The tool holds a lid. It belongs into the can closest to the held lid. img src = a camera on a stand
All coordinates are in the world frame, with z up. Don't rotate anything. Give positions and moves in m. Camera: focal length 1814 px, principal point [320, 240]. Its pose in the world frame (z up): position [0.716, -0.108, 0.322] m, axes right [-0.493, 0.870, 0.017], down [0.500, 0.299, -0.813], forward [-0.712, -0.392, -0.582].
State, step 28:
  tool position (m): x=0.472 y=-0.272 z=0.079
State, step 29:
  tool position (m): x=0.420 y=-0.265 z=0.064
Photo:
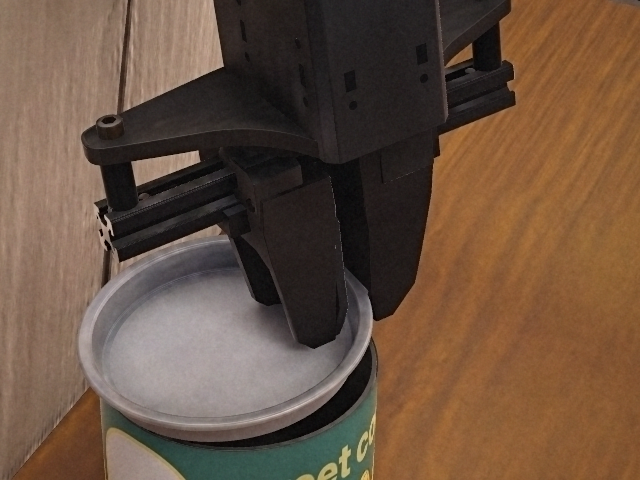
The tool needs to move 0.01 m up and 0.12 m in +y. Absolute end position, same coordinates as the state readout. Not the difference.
x=0.420 y=-0.145 z=0.074
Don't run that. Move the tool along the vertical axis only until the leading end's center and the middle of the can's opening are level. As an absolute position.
x=0.420 y=-0.265 z=0.058
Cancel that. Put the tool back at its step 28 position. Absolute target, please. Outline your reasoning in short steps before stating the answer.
Now at x=0.420 y=-0.265 z=0.064
Move by x=0.052 y=-0.007 z=0.015
x: 0.420 + 0.052 = 0.472
y: -0.265 - 0.007 = -0.272
z: 0.064 + 0.015 = 0.079
Final answer: x=0.472 y=-0.272 z=0.079
